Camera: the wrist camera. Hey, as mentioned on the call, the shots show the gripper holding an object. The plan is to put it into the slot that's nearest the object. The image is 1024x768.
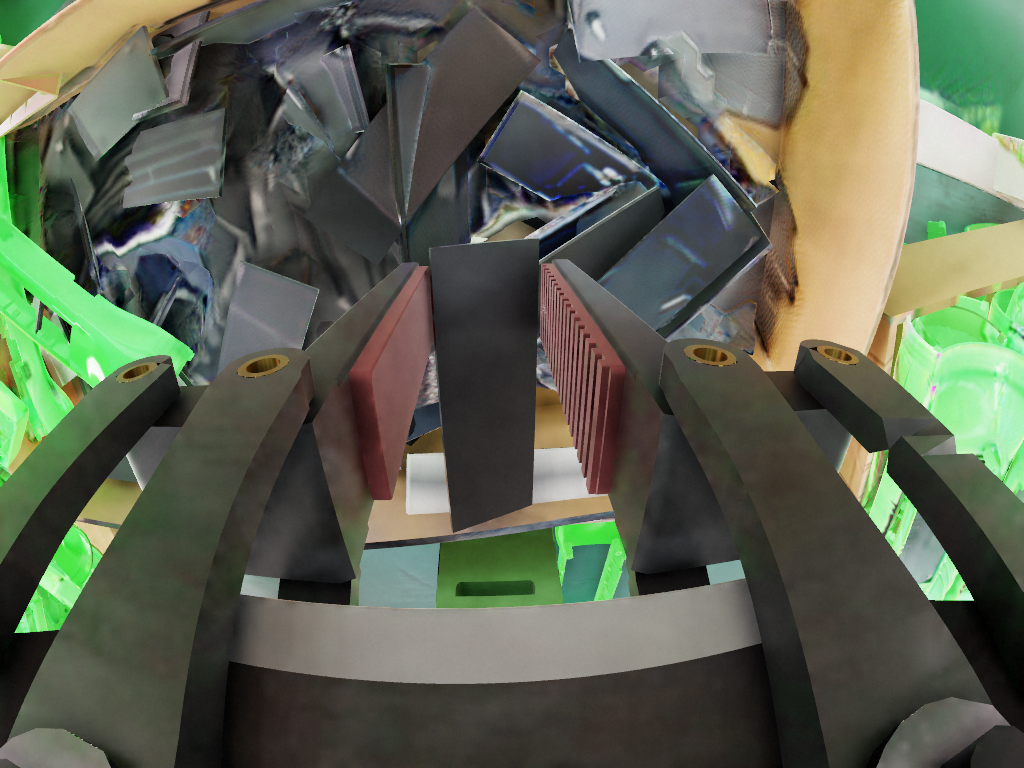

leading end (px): [492, 516]
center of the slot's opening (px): [495, 588]
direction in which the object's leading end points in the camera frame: [0.00, 0.89, 0.45]
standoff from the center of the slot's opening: 59 mm
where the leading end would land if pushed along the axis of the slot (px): [495, 603]
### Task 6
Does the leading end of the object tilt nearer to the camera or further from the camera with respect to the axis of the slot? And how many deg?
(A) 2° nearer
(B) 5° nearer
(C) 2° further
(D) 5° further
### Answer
B
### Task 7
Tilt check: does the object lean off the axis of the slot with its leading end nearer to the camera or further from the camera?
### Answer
nearer
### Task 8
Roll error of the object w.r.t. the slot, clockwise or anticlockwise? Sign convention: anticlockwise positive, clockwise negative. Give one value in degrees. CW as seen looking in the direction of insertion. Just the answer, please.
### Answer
26
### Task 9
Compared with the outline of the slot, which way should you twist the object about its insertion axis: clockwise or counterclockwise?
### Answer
Twist it clockwise.
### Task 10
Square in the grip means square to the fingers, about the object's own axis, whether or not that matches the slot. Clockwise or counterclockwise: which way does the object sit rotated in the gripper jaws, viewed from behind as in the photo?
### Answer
Counterclockwise
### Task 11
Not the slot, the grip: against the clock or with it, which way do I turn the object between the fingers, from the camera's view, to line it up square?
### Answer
with
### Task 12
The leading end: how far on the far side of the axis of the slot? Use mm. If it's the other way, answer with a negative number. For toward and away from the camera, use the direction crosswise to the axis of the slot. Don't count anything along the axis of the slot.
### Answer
-8
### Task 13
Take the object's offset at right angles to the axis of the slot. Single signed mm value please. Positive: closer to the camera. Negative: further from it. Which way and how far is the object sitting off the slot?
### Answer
8
